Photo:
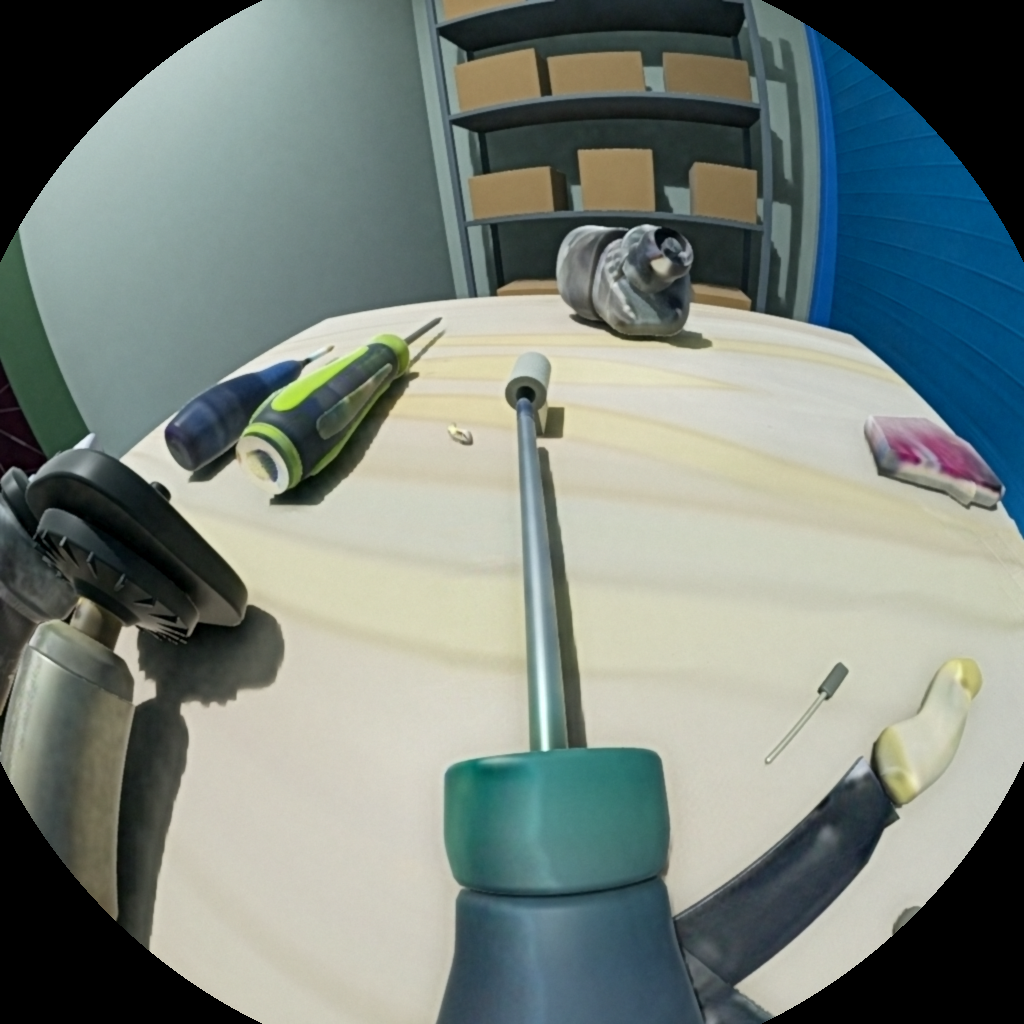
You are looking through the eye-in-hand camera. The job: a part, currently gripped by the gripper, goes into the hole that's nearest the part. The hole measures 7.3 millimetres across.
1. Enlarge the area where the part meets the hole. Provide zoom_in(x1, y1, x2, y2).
zoom_in(470, 340, 570, 440)
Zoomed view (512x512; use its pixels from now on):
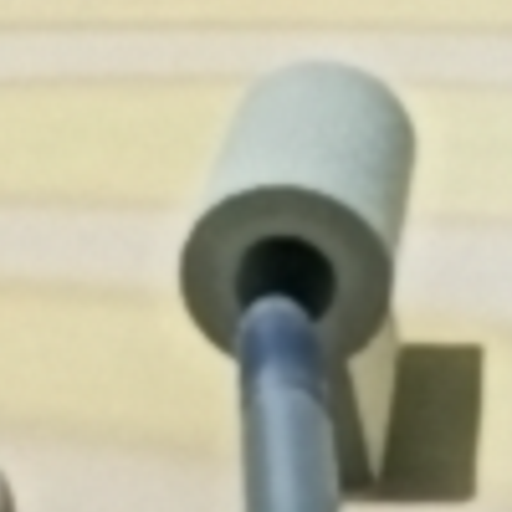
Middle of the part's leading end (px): (274, 319)
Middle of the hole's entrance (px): (284, 282)
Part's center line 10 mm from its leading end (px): (280, 388)
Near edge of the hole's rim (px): (297, 236)
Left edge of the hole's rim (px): (232, 268)
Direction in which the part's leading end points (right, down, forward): [-0.01, -0.67, 0.74]
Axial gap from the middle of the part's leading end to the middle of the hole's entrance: 5.8 mm
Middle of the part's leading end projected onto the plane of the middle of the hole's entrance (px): (285, 282)
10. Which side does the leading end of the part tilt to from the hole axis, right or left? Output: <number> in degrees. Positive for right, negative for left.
-8.9
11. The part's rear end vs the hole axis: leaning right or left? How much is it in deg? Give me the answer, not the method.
8.9° right
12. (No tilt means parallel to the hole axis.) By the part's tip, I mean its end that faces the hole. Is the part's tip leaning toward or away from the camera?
It's leaning away from the camera.
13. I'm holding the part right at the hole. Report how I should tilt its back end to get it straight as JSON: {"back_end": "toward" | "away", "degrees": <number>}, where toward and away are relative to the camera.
{"back_end": "away", "degrees": 3.0}
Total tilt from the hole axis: 9.4°
